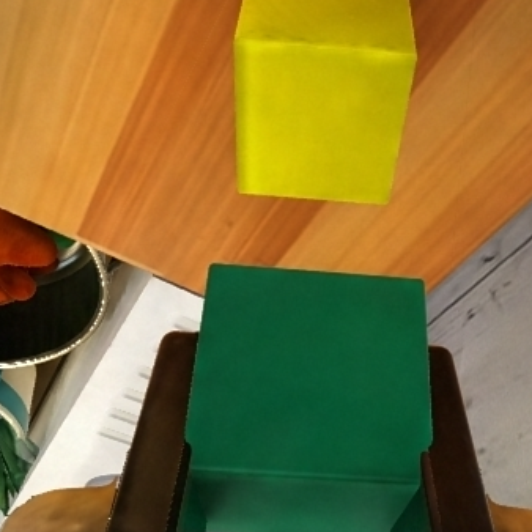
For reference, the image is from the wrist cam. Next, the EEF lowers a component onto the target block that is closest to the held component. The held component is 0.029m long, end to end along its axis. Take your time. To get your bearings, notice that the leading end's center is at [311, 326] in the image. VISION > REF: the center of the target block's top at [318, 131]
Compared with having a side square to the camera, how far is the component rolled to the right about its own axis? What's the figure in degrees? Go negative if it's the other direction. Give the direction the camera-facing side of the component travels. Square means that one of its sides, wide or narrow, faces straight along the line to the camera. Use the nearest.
2
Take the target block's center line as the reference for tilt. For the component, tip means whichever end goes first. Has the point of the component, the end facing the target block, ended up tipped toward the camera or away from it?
Toward the camera
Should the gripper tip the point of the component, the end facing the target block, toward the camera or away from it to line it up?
Away from it
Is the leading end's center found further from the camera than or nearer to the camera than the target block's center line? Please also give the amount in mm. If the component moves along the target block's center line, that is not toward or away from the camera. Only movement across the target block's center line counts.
further, 11 mm
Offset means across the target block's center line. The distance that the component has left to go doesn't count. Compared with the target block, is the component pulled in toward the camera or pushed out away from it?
Pushed out
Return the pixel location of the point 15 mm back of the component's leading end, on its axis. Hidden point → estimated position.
[306, 415]
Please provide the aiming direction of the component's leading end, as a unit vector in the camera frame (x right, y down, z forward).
[0.04, -0.88, 0.46]
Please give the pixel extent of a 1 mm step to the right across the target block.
5.7
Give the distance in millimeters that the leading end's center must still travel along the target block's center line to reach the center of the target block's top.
36 mm
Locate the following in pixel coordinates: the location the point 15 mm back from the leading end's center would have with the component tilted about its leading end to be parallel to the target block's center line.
[307, 405]
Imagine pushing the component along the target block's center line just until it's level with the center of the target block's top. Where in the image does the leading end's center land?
[317, 182]
